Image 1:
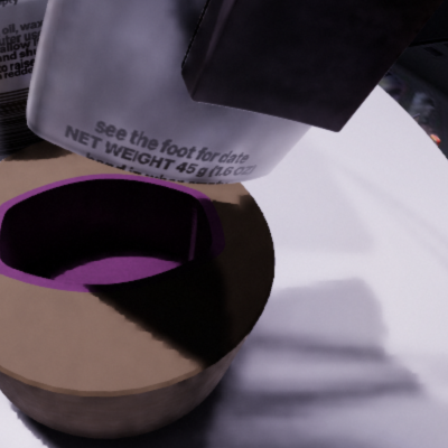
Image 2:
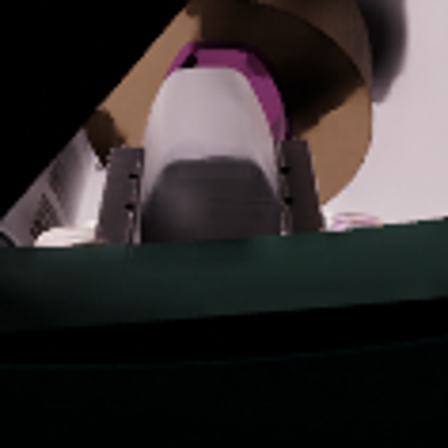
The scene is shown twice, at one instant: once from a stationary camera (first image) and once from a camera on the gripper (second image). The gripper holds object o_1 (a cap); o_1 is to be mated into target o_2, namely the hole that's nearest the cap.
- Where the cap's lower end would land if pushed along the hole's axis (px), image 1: (147, 219)
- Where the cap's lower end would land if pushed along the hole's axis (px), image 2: (219, 94)
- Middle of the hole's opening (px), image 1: (104, 224)
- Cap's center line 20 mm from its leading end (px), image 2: (210, 198)

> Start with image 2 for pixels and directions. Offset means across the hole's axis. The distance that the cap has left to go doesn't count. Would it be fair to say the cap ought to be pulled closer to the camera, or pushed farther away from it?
pushed
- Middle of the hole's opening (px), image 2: (224, 124)
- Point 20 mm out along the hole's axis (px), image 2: (216, 173)

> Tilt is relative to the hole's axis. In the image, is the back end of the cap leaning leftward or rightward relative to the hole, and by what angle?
Rightward, 6.3°

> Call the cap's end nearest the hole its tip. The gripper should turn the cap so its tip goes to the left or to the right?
So the tip goes to the right.
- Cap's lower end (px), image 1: (159, 119)

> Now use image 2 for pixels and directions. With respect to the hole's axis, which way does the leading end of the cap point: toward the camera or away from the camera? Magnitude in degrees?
14.6° away

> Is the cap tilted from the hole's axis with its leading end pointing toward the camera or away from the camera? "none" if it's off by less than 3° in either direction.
Away
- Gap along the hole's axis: 0.0262 m
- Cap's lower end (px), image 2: (207, 158)
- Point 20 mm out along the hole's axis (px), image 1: (104, 151)
